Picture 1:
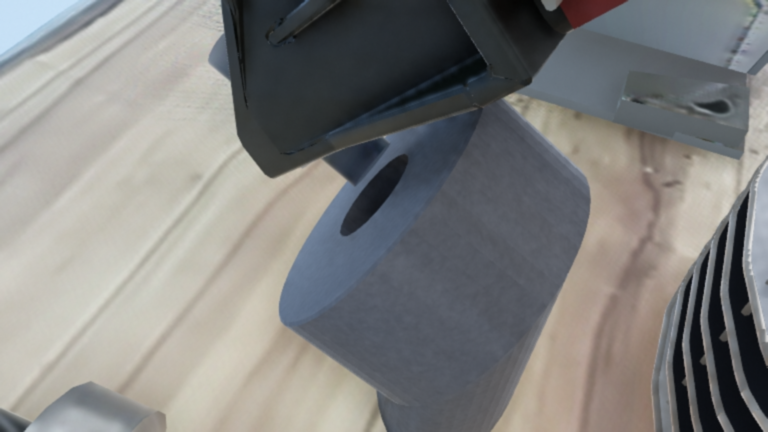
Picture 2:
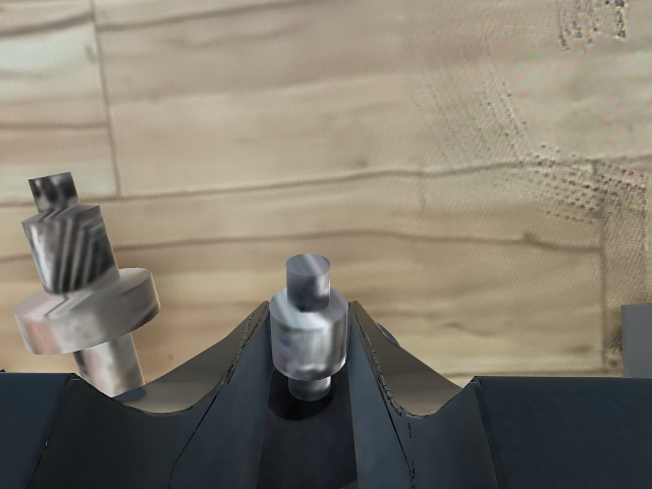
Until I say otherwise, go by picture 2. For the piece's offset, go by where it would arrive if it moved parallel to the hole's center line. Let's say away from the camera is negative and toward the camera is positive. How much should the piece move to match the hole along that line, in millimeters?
-4.4 mm
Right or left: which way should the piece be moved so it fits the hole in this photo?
left
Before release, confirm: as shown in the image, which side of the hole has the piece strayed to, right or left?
Right
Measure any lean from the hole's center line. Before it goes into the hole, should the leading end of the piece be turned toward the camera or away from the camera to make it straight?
away
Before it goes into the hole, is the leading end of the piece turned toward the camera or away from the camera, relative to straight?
toward
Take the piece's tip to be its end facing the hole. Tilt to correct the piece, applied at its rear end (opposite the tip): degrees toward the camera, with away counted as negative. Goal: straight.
7°
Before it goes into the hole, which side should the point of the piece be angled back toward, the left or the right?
It should be angled back toward the right.
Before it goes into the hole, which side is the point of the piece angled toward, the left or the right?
It's angled toward the left.
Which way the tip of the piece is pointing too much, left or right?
It points too much to the left.
